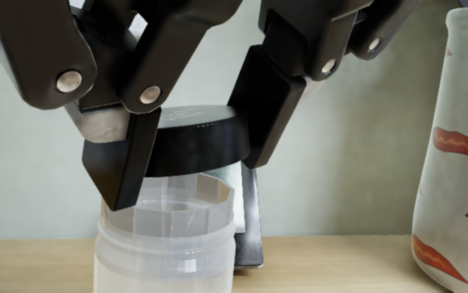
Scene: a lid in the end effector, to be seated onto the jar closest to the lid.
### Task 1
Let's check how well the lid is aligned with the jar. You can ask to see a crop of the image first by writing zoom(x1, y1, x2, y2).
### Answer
zoom(60, 40, 290, 270)
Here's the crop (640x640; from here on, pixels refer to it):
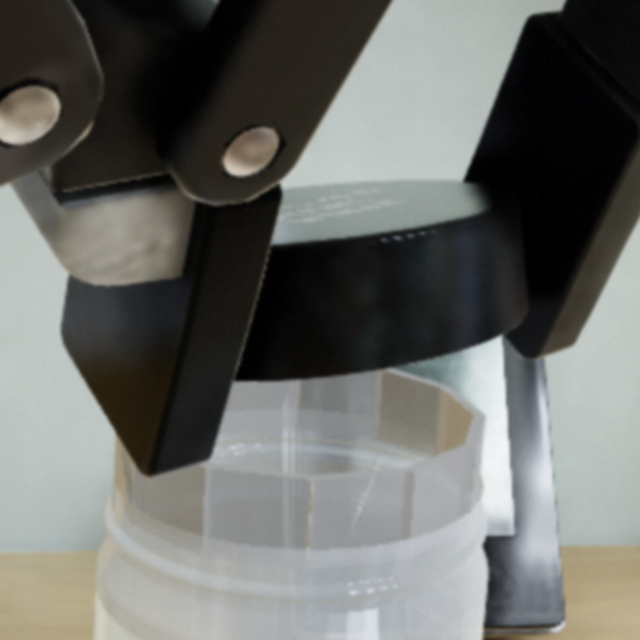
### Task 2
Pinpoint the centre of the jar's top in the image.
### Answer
(305, 410)
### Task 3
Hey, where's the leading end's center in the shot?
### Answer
(325, 324)
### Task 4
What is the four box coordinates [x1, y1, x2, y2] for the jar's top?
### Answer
[119, 356, 483, 478]
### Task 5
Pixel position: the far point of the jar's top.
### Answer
(309, 357)
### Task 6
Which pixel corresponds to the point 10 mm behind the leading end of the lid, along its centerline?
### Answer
(316, 239)
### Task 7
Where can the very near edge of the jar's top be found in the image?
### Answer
(300, 478)
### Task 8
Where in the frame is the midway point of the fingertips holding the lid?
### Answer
(334, 360)
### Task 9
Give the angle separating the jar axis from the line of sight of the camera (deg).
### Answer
71°
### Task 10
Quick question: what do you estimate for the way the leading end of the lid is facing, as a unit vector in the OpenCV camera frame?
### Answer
[0.08, 0.97, 0.21]
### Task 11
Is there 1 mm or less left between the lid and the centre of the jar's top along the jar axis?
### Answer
No
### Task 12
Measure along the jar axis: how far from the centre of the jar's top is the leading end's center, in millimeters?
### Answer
8.8 mm
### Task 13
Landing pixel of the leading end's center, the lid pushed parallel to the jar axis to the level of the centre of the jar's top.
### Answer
(321, 397)
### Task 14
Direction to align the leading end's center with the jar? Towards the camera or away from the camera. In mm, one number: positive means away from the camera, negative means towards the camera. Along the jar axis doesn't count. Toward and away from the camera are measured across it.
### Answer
-4.9
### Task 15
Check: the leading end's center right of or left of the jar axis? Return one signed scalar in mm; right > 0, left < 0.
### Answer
1.7
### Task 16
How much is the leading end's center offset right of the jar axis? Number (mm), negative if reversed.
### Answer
1.7
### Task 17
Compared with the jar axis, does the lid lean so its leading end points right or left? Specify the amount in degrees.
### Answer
Right, 9°
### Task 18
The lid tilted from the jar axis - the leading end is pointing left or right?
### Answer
Right
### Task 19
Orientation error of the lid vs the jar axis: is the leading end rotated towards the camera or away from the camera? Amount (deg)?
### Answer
Towards, 3°
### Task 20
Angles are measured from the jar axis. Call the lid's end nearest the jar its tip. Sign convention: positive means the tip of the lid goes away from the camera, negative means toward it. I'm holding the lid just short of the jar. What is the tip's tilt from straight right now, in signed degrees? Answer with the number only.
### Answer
-3
